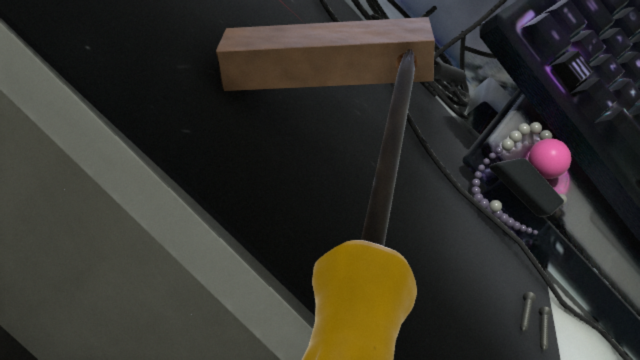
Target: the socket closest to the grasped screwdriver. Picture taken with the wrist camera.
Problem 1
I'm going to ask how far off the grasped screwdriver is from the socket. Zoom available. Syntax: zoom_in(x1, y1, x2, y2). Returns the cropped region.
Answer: zoom_in(360, 20, 460, 120)
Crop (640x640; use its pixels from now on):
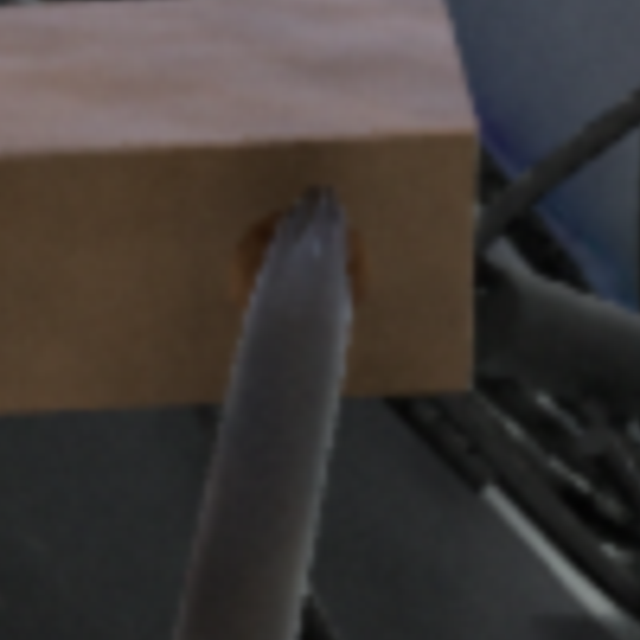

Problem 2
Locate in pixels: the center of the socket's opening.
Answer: [299, 272]

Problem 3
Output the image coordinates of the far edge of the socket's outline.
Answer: [310, 335]

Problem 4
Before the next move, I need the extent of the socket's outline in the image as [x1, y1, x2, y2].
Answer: [229, 207, 369, 337]

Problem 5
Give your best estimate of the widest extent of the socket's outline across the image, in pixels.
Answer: 142 px

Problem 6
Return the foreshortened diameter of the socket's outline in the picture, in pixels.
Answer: 127 px

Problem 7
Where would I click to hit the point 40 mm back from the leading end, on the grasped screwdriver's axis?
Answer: [247, 569]

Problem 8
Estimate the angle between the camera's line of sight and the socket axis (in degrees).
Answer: 24°

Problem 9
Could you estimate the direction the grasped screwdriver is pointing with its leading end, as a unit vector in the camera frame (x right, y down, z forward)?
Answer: [0.20, -0.64, 0.74]

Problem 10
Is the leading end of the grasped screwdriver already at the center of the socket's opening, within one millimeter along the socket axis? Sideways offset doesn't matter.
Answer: Yes

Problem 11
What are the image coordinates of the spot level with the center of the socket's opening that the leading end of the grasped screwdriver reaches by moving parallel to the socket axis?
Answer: [322, 189]

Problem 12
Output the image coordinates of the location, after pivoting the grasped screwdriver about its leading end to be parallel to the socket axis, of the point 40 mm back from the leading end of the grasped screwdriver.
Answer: [379, 506]

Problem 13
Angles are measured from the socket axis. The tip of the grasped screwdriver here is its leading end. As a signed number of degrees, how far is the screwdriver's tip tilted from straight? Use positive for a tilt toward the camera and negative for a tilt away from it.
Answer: +4°

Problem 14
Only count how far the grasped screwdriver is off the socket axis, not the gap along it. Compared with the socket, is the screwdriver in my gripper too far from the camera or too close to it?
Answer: It's too close to the camera.

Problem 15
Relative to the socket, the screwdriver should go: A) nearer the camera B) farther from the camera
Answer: B

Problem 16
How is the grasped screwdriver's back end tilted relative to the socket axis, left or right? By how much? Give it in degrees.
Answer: Left, 10°
